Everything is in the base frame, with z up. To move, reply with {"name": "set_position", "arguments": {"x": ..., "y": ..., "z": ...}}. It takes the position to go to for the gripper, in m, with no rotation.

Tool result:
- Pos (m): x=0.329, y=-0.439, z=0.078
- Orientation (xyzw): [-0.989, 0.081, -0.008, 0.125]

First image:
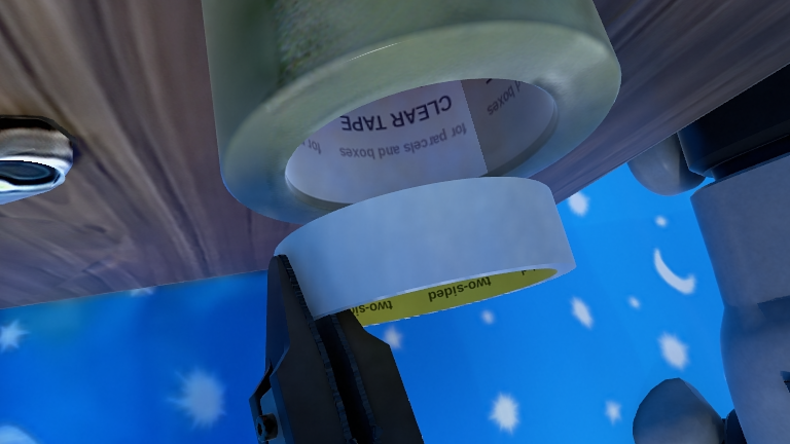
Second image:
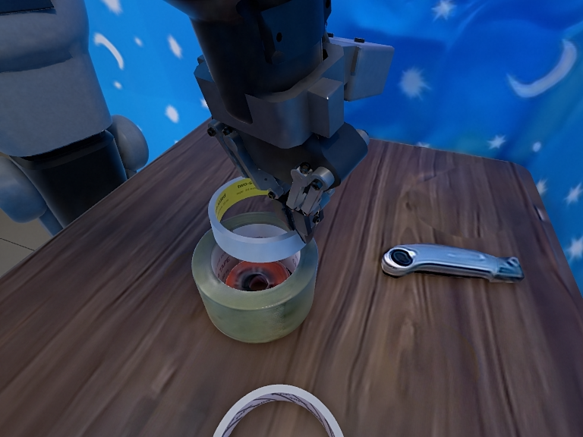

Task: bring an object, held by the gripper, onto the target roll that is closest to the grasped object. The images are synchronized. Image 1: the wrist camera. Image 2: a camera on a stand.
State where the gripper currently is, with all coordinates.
x=0.329, y=-0.439, z=0.078
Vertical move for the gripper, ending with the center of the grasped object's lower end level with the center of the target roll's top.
{"name": "set_position", "arguments": {"x": 0.329, "y": -0.439, "z": 0.062}}
